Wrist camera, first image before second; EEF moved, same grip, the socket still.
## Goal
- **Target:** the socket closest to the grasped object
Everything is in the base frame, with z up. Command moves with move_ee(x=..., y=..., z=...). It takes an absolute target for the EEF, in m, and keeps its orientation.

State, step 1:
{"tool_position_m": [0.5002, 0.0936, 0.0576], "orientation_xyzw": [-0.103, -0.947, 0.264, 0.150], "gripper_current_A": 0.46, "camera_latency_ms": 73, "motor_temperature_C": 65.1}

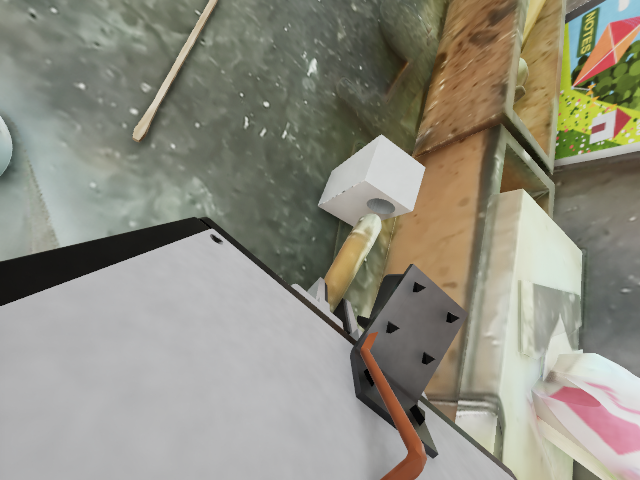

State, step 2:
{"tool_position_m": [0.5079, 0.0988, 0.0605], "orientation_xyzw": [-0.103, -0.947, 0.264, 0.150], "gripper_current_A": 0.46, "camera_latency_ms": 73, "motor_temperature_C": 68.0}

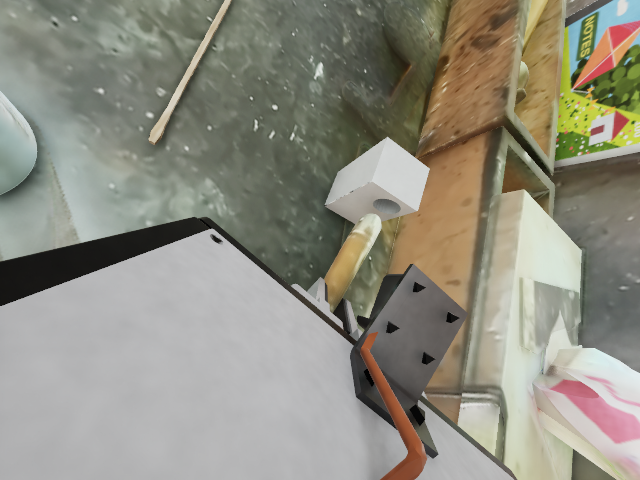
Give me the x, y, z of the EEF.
[0.5079, 0.0988, 0.0605]

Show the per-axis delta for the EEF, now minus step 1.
[0.0077, 0.0052, 0.0029]

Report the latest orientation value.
[-0.103, -0.947, 0.264, 0.150]
